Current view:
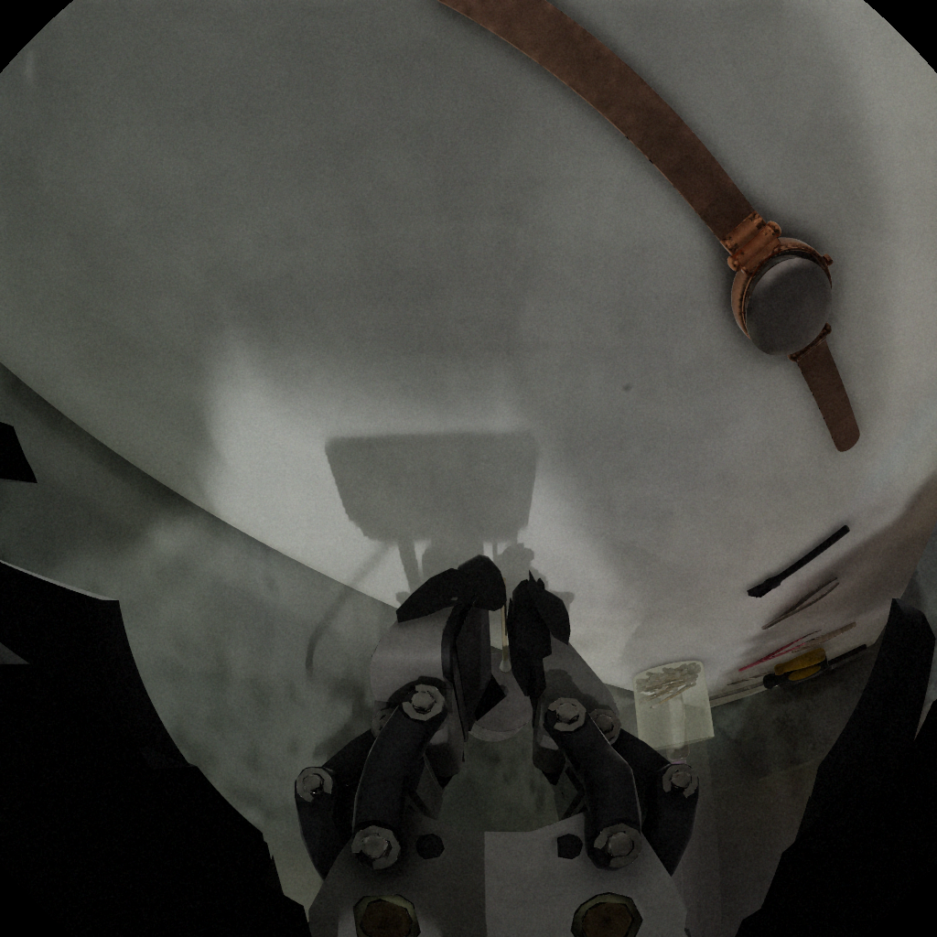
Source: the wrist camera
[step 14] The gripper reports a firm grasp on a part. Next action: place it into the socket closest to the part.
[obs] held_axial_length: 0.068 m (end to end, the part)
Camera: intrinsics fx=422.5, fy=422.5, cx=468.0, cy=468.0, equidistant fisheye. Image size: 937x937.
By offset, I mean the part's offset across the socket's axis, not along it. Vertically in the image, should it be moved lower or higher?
Lower
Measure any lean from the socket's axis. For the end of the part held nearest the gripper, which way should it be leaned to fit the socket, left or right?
right
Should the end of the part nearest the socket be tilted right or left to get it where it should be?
left
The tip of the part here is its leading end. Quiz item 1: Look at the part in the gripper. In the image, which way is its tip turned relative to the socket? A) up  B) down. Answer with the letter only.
B
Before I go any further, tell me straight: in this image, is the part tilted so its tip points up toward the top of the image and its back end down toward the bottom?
No
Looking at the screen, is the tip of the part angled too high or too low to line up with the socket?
Too low
